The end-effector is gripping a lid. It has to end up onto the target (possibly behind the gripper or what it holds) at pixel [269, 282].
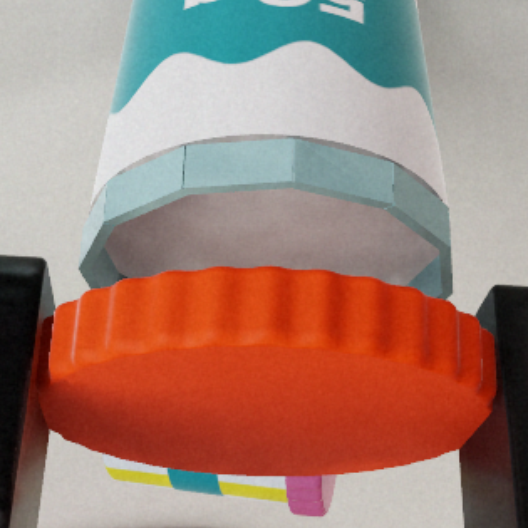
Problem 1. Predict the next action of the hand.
Swing the lid's rear end 5° towards the camera, pivoting on its leading end. Shift the lid 5 mm away from the camera. Then guide it straight on.
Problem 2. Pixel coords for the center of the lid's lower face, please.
(267, 355)
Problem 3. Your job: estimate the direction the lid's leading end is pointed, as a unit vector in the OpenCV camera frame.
[0.01, -0.90, 0.43]
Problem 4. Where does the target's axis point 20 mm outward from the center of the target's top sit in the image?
(265, 437)
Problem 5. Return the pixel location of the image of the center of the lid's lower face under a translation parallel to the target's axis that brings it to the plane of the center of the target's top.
(269, 261)
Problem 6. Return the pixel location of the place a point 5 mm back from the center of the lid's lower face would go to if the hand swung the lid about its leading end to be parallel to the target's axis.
(266, 396)
